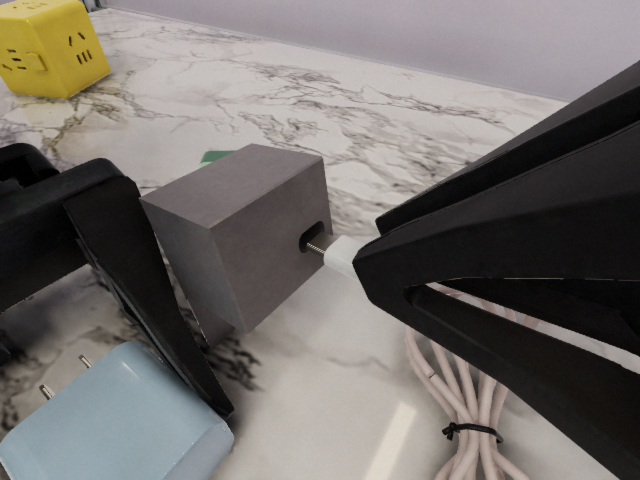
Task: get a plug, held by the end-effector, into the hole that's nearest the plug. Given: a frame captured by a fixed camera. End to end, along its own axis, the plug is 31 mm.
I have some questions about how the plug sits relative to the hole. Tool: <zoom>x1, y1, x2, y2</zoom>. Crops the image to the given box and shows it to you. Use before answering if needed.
<zoom>280, 190, 380, 290</zoom>
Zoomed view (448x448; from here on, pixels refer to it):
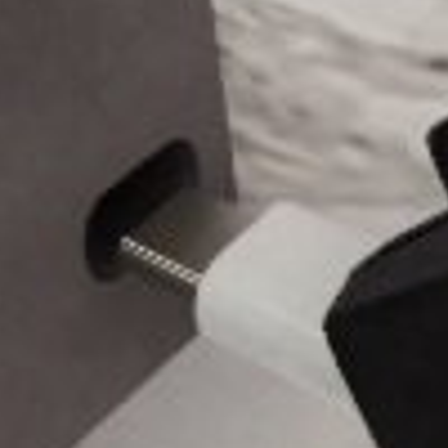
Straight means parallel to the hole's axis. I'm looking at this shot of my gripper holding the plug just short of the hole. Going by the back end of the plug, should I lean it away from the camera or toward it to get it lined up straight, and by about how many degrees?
Toward the camera, 5°
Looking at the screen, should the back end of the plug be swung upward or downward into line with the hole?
upward
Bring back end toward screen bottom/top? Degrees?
Toward screen top, 4°
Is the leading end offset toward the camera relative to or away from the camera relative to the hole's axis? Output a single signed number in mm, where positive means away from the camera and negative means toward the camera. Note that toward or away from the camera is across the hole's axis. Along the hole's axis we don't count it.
0
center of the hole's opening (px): (144, 210)
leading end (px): (155, 225)
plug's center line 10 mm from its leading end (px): (280, 282)
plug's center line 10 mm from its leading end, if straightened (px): (278, 269)
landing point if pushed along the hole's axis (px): (144, 221)
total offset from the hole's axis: 1 mm
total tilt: 7°
